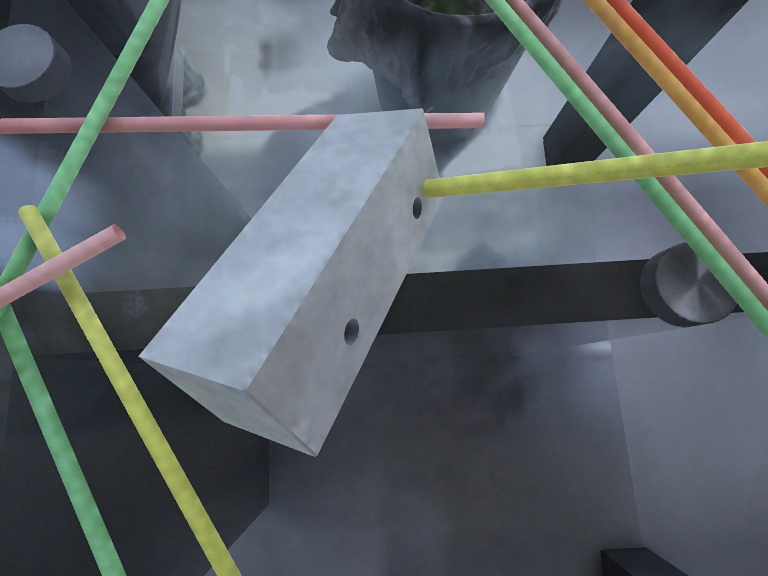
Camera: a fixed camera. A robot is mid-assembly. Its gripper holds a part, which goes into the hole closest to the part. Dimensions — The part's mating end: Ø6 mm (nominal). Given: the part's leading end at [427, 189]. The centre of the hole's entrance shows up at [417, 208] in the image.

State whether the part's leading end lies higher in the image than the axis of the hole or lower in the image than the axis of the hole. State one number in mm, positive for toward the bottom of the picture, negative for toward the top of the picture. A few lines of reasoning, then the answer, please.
Leading end at [427, 189], hole at [417, 208]
Gap along the axis ≈ 1.9 mm
Pushed straight in, it lands at [421, 188]
Its miss has a component of 19.4 px toward the top of the picture
Scale that way ≈ 3.09 px/mm
Offset = 19.4 / 3.09 = 6.3 mm
Answer: -6.3
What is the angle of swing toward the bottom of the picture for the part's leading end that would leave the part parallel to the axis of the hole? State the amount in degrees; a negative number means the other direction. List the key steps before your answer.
Leading end at [427, 189]
50 mm back along its center line: [596, 171]
If it were straight, that would be at [594, 192]
The difference has a component of 20.9 px toward the top of the picture
At about 3.76 px/mm, that's 20.9 / 3.76 = 5.6 mm
Its rear end leans asin(5.6 / 50) = 6° that way, so its leading end points toward the bottom of the picture
Answer: -6
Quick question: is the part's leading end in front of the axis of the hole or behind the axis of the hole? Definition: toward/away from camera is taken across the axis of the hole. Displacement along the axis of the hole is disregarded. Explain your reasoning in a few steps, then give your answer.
Leading end at [427, 189], hole at [417, 208]
Gap along the axis ≈ 1.9 mm
Pushed straight in, it lands at [421, 188]
Its miss has a component of 3.7 px away from the viewer
Scale that way ≈ 1.24 px/mm
Offset = 3.7 / 1.24 = 3.0 mm
Answer: Behind
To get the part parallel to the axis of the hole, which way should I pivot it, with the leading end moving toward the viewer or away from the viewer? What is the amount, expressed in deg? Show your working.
If it were straight, the part would be seen about 67° from end-on
It's seen about 69° from end-on
Its rear end leans 69 - 67 = 2° away from the viewer, so its leading end points toward the viewer
Answer: Away, 2°
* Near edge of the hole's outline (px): [412, 208]
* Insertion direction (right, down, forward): [-0.88, -0.12, 0.47]
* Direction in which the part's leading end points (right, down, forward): [-0.89, -0.01, 0.46]
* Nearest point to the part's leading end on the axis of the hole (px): [422, 208]
